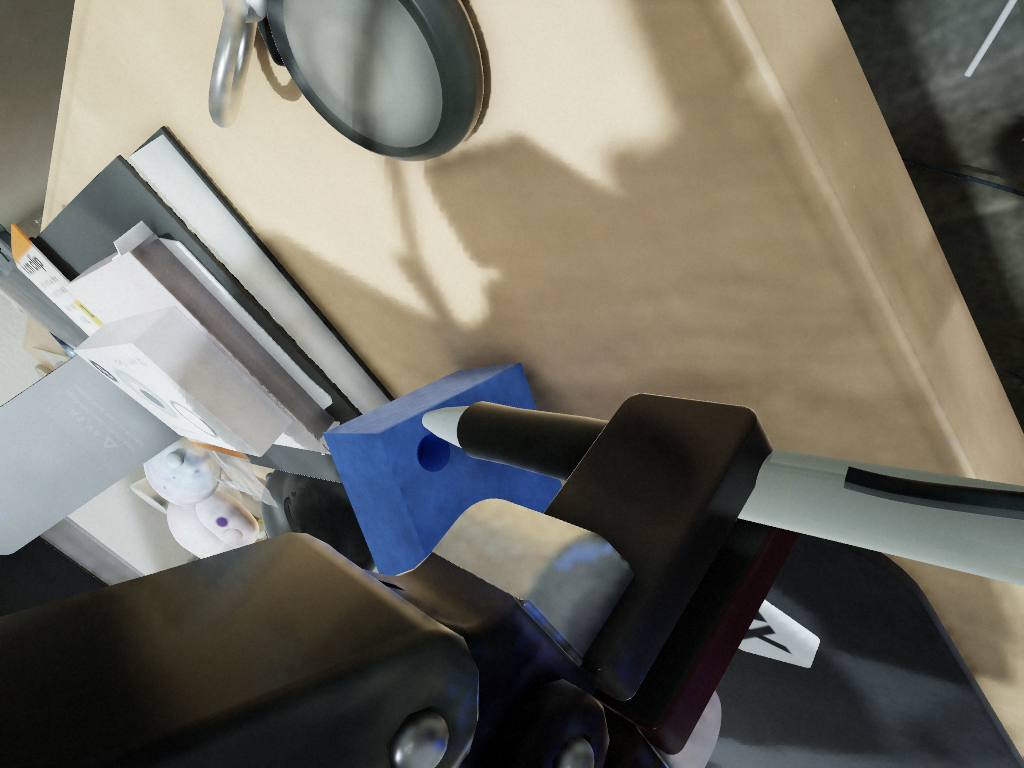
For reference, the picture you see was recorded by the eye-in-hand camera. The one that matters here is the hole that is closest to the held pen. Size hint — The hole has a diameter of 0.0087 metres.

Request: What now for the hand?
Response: Swing the held pen's back end 7° toward the top of the picture and 3° to the near side, pivoting on its leading end. Shift the held pen 0.7 cm toward the bottom of the picture and 0.3 cm to the far side. Then guide it straight in.
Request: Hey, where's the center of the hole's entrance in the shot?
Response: (434, 452)
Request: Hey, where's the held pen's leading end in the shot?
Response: (428, 420)
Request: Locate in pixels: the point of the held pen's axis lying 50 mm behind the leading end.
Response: (604, 453)
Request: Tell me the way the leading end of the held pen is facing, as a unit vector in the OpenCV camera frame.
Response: [-0.66, -0.07, 0.75]
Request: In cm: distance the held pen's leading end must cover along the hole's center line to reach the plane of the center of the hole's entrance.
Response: 0.3 cm
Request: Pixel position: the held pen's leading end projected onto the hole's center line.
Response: (440, 452)
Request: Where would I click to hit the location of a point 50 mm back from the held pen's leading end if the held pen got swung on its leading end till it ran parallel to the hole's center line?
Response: (596, 415)
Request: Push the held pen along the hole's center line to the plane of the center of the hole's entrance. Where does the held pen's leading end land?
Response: (422, 420)
